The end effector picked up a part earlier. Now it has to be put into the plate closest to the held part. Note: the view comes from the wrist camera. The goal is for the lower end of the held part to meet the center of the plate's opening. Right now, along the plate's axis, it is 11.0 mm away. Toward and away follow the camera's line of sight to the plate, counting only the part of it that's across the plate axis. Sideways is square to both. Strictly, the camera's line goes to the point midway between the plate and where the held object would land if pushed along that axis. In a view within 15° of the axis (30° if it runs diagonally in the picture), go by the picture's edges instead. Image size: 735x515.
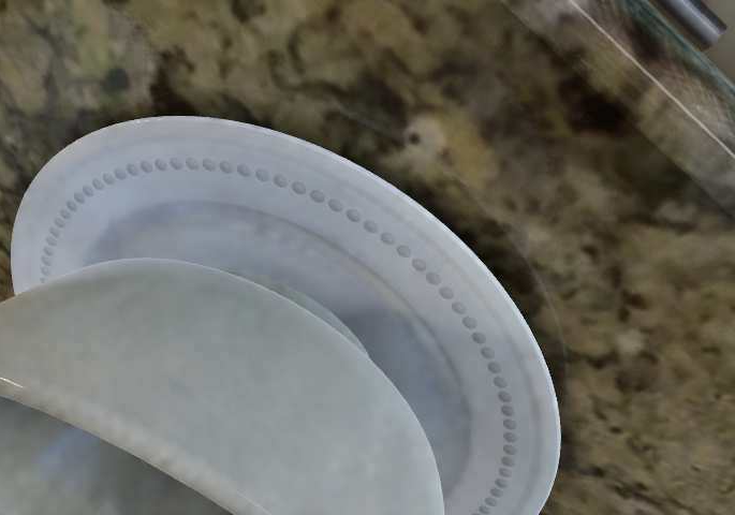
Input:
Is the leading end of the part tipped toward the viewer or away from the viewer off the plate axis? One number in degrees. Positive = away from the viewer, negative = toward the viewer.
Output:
-10

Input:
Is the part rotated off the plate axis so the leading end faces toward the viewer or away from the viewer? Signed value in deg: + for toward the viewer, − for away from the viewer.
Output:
+10

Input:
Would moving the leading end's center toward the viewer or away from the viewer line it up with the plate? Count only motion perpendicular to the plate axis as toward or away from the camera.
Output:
Away

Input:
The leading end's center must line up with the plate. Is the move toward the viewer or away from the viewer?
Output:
Away
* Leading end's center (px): (276, 349)
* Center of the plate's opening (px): (265, 391)
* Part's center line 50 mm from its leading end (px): (179, 511)
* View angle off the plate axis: 53°
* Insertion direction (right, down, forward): [0.37, -0.54, 0.75]
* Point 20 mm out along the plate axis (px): (236, 438)
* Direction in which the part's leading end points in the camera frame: [0.41, -0.66, 0.63]
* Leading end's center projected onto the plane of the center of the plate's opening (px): (292, 325)
